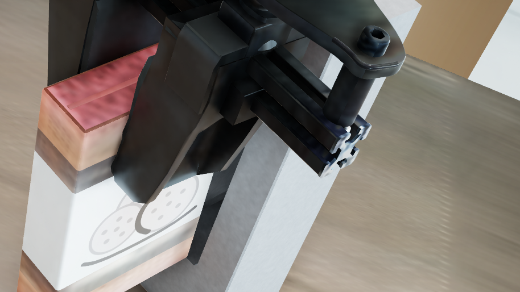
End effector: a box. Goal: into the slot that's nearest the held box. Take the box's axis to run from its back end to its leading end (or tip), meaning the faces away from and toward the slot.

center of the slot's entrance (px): (212, 154)
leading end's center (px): (196, 151)
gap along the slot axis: 4 mm
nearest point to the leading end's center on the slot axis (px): (201, 159)
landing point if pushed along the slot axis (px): (207, 146)
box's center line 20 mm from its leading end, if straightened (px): (137, 178)
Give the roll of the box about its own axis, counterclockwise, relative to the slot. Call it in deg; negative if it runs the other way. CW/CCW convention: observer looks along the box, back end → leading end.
0.2
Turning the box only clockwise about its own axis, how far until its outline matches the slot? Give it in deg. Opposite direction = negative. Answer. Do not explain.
0.2
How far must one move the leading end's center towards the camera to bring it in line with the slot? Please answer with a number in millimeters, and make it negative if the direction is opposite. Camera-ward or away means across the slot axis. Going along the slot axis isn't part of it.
0
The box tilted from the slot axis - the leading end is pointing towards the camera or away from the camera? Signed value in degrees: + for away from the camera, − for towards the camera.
-4.2
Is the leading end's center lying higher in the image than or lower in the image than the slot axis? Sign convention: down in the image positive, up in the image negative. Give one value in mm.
-3
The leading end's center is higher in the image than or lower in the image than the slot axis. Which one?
higher
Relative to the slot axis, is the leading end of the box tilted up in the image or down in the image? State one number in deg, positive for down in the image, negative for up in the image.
-0.9
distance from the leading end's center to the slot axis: 3 mm
